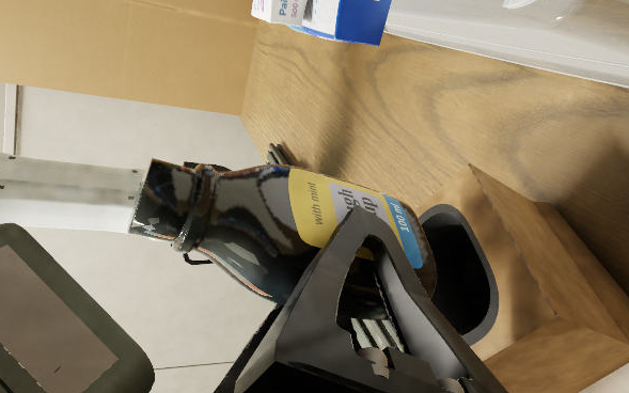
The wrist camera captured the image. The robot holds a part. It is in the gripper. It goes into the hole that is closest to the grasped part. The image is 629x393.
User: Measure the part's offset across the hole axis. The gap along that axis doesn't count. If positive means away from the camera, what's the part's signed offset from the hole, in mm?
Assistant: -2.6 mm

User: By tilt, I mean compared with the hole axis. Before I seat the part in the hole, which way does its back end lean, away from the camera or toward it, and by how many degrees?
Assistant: Away from the camera, by 5 degrees.

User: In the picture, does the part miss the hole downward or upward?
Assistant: It misses downward in the picture.

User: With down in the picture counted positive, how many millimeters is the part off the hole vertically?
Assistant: 1.7 mm

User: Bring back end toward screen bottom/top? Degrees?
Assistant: Toward screen top, 7°
